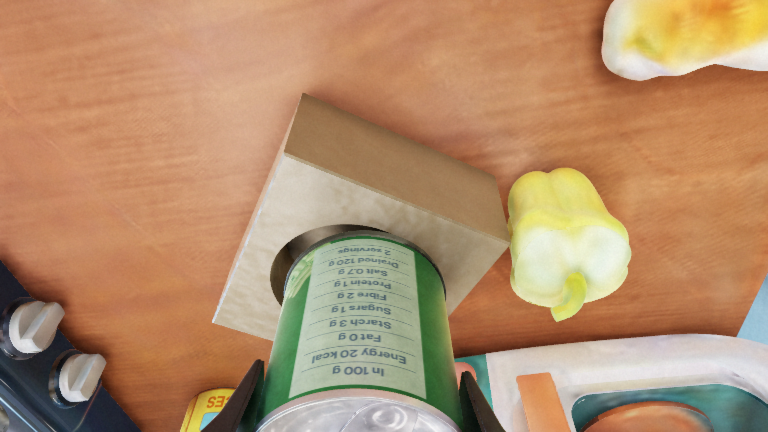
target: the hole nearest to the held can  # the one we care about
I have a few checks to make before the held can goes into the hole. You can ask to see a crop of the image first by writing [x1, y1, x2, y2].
[190, 112, 510, 432]
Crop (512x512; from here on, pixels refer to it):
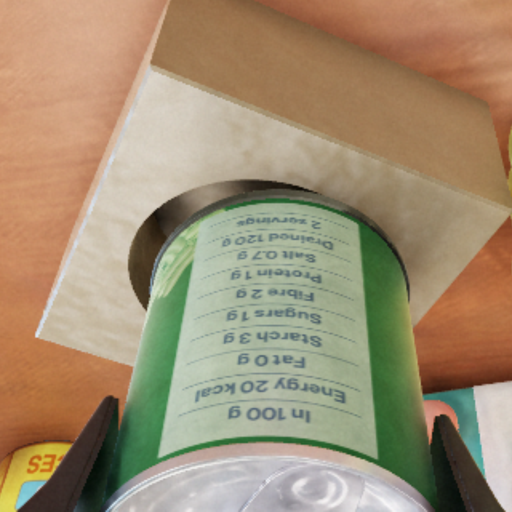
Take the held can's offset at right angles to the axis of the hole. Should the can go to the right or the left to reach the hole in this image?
The left
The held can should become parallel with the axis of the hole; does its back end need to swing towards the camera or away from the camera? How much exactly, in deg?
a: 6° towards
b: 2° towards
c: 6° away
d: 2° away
c
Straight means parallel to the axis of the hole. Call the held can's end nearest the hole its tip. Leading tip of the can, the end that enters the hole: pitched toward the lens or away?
Away
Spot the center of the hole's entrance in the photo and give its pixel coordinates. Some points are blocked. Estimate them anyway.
[257, 278]
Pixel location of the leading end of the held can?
[280, 294]
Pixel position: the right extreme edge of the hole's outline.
[385, 289]
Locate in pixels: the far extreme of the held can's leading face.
[272, 385]
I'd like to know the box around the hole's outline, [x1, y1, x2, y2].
[128, 179, 386, 360]
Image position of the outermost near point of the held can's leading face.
[290, 188]
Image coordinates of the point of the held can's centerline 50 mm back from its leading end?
[274, 447]
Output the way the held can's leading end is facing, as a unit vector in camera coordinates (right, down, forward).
[0.00, -0.54, 0.84]
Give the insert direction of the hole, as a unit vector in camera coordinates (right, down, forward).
[0.03, -0.63, 0.78]
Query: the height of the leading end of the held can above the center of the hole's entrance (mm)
5.3 mm
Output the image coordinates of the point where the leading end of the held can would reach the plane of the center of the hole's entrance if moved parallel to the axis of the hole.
[281, 280]
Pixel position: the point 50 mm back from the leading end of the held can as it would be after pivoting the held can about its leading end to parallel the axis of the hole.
[268, 463]
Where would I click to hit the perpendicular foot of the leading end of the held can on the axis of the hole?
[256, 293]
